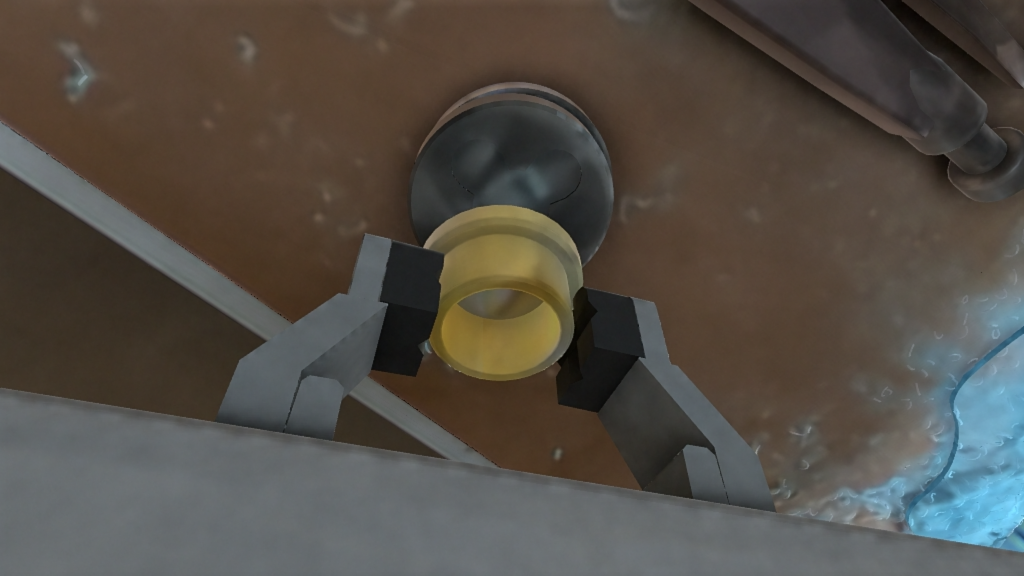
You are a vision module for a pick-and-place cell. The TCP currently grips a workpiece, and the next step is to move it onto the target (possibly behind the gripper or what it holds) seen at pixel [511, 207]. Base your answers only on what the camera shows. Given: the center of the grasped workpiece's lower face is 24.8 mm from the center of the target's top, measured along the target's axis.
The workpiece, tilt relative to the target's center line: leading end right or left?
right

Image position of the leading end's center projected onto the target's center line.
(517, 249)

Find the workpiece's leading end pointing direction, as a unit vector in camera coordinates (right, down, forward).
[-0.03, -0.64, 0.77]

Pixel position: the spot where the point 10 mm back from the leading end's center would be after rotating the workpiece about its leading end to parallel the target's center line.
(501, 297)

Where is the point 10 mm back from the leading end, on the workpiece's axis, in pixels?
(500, 306)

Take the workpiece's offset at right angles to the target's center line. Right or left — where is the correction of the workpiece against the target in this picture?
Right

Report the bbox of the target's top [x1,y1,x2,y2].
[407, 100, 614, 298]

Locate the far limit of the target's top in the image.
(520, 298)

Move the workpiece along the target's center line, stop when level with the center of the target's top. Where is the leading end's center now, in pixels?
(496, 229)

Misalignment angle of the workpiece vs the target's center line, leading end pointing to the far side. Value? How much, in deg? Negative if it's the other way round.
-12

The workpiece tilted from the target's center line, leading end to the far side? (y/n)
no

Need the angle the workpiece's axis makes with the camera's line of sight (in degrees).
39

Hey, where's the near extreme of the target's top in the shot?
(501, 100)

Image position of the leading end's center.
(499, 274)

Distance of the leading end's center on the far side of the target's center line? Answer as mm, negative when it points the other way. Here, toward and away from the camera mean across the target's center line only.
5.2
